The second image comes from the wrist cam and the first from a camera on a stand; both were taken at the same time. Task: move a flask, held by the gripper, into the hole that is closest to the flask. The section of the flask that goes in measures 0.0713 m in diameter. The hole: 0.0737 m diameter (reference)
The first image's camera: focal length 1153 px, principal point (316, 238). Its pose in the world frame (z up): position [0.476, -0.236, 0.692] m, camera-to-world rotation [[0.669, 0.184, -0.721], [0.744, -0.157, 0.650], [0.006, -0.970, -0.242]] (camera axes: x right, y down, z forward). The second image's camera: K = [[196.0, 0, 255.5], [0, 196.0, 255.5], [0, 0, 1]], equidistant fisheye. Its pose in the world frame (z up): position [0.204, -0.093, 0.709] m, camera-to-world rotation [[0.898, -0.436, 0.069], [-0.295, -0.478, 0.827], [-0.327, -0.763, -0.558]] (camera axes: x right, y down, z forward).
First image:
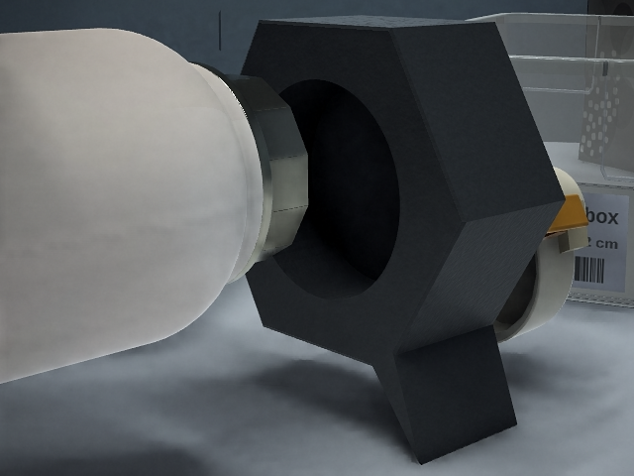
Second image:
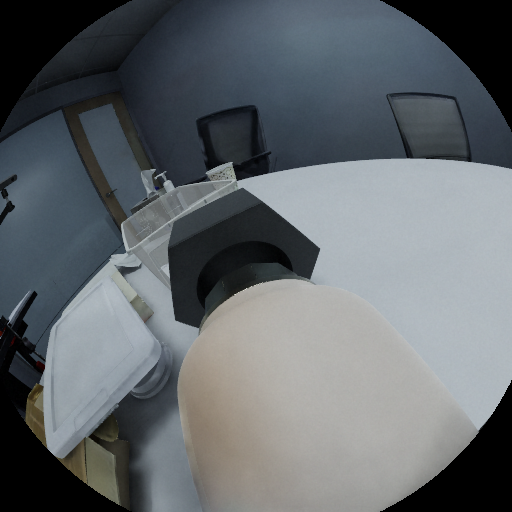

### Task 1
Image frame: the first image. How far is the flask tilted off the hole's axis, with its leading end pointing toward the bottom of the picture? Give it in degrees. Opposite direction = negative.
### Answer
-0.5

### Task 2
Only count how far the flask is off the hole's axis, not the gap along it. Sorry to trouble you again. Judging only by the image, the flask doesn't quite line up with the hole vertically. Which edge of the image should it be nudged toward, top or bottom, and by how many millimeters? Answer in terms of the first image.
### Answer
Bottom, 11 mm

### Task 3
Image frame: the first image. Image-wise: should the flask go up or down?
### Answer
Down

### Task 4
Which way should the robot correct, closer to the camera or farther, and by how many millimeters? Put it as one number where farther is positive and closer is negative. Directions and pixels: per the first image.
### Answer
+4 mm
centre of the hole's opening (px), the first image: (320, 191)
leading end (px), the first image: (247, 167)
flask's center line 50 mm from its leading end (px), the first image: (109, 189)
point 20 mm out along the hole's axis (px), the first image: (273, 199)
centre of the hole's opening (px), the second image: (247, 287)
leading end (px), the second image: (255, 305)
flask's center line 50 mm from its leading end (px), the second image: (291, 382)
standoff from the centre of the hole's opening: 31 mm
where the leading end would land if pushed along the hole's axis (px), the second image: (242, 275)
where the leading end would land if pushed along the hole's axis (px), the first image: (321, 156)
